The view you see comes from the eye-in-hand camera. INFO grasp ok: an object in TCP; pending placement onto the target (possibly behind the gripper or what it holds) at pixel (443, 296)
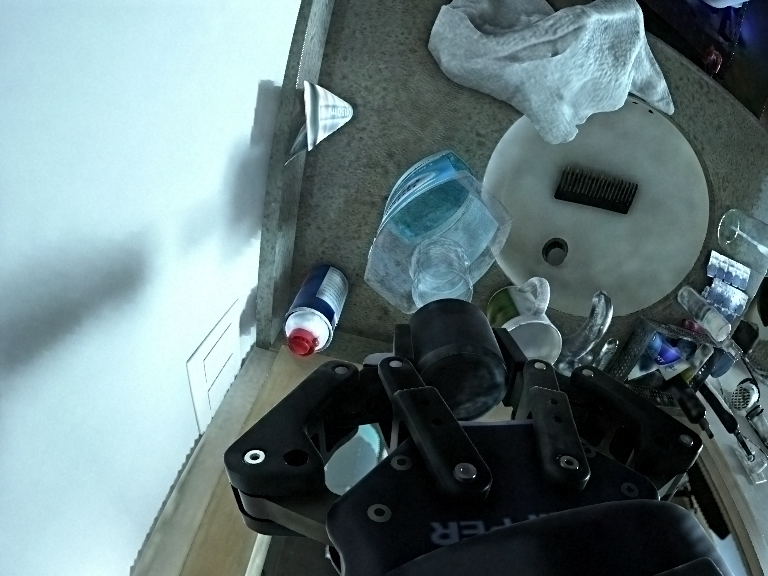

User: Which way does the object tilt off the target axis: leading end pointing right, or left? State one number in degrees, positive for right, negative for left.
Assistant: -4

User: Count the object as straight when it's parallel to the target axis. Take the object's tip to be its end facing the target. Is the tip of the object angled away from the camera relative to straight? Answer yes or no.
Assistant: yes

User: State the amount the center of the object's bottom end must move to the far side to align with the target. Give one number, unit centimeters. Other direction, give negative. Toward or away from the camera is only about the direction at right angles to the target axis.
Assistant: 0.0

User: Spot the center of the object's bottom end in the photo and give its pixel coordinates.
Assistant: x=447, y=336

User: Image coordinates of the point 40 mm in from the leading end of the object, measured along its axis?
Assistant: x=459, y=386

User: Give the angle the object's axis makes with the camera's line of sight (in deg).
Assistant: 31 deg

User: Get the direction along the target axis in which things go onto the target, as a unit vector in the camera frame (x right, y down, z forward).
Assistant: [0.08, -0.47, 0.88]

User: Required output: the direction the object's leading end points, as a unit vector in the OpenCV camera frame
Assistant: [0.03, -0.38, 0.92]

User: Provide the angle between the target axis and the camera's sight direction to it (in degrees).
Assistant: 30 deg

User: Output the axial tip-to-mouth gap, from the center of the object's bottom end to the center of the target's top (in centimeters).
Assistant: 3.9 cm

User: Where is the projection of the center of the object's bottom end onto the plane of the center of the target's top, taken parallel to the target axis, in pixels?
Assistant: x=443, y=296

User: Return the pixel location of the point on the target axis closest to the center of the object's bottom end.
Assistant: x=447, y=335
